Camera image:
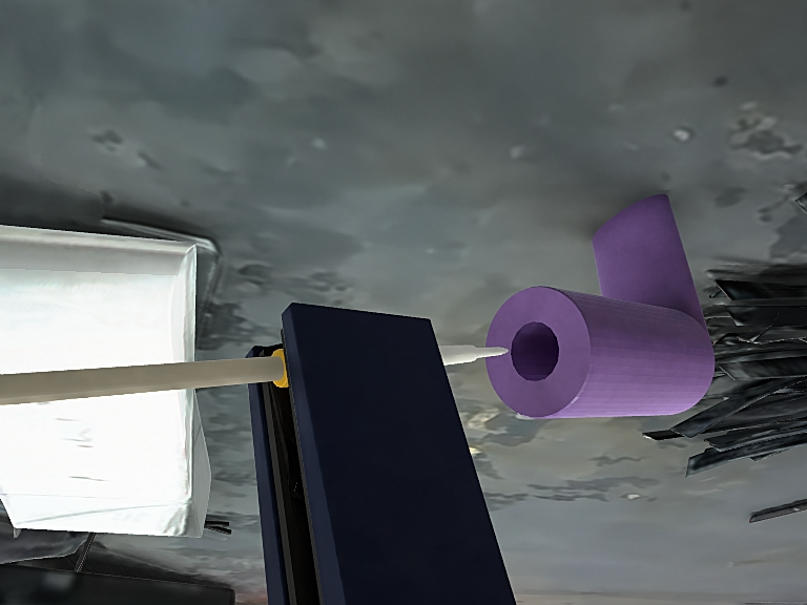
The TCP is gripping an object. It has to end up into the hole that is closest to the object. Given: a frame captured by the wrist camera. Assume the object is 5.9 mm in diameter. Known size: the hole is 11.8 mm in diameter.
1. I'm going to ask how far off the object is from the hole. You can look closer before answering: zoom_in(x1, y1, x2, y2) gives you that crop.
zoom_in(390, 270, 550, 430)
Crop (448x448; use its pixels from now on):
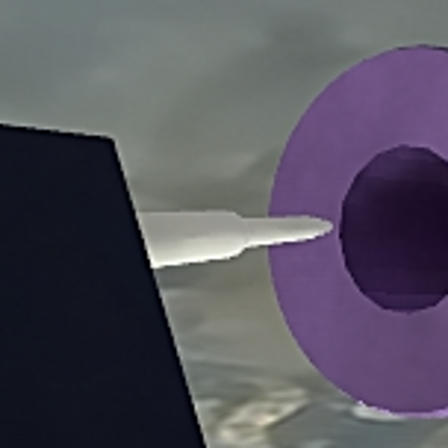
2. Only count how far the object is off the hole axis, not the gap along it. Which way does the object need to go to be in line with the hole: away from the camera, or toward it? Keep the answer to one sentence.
It needs to go toward the camera.
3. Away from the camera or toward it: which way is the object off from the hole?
away
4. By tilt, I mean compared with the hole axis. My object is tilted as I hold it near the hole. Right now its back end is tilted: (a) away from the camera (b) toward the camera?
a
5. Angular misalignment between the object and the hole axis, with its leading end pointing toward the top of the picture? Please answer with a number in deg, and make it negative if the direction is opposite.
6
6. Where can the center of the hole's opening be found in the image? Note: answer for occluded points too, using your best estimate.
(405, 228)
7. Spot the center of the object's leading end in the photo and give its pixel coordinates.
(329, 225)
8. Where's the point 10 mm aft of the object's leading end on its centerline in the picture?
(230, 233)
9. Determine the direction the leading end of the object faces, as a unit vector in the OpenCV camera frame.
[0.78, -0.01, 0.63]
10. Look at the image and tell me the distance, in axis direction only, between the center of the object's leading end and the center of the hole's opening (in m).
0.0024
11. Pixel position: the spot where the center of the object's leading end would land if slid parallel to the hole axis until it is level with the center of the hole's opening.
(350, 227)
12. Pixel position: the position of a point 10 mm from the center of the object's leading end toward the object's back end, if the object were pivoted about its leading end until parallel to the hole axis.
(235, 219)
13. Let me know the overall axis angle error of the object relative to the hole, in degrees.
7
